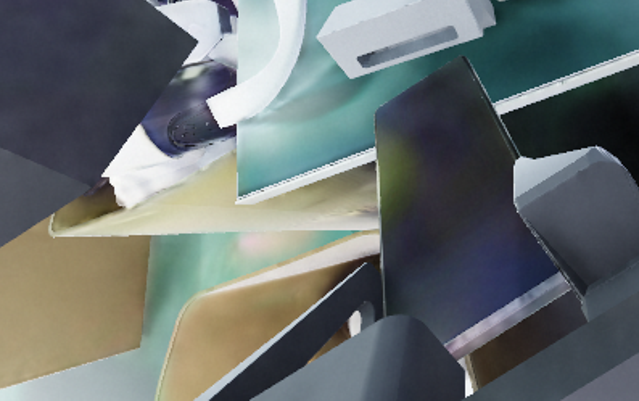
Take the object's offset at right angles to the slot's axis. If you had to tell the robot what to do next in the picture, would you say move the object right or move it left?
I'd say move it left.

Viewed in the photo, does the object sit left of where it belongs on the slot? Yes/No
No

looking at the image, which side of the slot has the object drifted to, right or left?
right

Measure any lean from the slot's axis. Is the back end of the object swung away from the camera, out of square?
No

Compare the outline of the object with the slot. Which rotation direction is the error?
Counterclockwise

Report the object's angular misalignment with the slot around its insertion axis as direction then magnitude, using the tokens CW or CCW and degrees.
CCW 6

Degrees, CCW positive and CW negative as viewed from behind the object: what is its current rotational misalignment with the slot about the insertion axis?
6°

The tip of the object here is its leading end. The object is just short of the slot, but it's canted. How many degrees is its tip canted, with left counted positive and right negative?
+12°

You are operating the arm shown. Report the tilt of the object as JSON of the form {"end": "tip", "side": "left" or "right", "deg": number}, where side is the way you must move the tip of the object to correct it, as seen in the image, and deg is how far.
{"end": "tip", "side": "right", "deg": 12}

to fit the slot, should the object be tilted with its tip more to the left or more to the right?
right

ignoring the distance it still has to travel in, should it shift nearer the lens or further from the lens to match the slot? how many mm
nearer the lens, 15.3 mm

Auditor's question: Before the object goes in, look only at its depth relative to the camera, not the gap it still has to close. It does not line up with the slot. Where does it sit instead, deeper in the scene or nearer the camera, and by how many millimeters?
Deeper in the scene, 15.3 mm
